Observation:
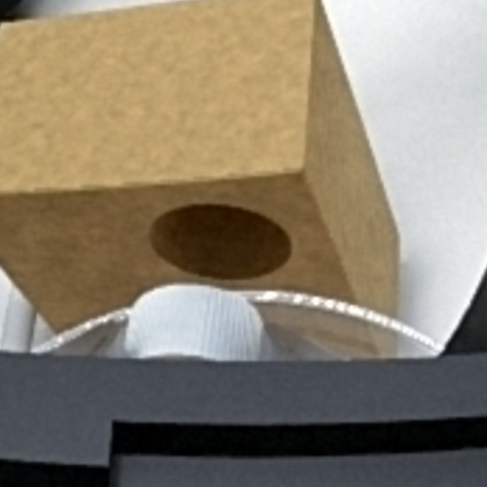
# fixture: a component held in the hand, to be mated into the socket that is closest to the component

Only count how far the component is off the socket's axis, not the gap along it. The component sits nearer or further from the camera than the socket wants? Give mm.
Nearer, 13.4 mm.
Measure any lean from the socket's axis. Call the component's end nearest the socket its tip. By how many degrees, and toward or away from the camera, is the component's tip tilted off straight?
5.9 degrees, away from the camera.
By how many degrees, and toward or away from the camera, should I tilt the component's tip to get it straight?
5.9 degrees, toward the camera.
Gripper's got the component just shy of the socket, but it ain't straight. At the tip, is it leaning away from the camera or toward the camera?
Away
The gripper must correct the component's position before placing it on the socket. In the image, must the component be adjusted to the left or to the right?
To the right
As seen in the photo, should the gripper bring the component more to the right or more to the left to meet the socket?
It should bring it more to the right.
